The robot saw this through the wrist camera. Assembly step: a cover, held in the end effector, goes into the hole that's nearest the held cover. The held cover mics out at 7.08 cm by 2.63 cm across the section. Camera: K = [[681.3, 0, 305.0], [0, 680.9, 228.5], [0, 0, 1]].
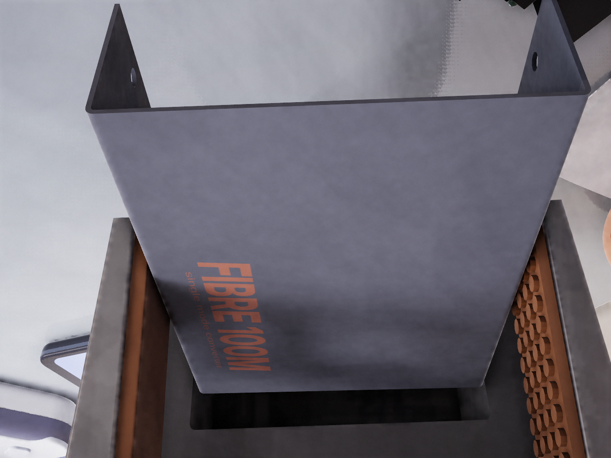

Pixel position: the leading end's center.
[338, 343]
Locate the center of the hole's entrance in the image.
[336, 367]
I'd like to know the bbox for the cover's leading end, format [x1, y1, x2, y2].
[198, 296, 483, 393]
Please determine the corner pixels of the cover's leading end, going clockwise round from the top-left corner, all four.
[207, 303], [467, 296], [483, 387], [198, 393]
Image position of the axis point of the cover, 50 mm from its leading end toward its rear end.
[336, 225]
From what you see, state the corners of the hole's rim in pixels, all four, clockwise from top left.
[197, 320], [470, 310], [491, 419], [189, 430]
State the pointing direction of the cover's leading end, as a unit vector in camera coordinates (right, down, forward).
[0.05, 0.61, 0.79]
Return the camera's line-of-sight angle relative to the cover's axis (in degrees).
28 degrees
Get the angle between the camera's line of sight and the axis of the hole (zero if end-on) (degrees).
25 degrees
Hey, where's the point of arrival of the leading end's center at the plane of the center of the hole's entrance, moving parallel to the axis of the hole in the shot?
[338, 351]
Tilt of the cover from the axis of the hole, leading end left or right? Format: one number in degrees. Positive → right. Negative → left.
1
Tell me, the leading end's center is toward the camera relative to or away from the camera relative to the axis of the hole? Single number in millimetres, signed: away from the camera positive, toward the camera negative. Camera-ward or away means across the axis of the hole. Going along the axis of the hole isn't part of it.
5
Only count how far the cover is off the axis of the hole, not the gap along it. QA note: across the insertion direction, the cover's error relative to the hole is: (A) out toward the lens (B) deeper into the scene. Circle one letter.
B
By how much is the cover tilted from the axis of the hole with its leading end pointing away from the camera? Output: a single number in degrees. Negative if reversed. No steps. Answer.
-1
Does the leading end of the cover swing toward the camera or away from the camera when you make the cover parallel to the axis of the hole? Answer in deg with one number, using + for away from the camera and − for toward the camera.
1
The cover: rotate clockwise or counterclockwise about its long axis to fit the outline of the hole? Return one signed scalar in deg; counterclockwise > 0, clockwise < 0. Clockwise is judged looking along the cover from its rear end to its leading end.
1
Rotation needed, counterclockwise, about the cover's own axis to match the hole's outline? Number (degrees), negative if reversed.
1
